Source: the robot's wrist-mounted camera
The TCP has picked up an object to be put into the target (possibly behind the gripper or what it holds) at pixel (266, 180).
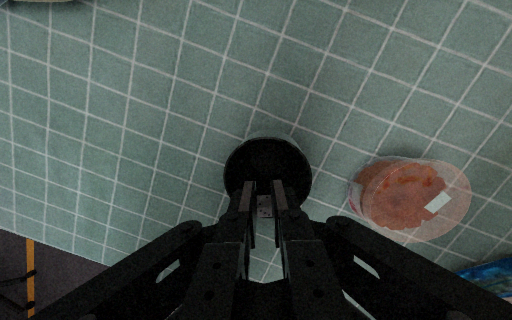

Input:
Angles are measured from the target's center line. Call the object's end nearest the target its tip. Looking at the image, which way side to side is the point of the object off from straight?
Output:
Left
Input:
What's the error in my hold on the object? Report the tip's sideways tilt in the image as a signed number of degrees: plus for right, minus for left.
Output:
-7°
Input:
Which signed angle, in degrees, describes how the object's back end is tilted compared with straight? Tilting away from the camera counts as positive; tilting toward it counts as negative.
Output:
+21°
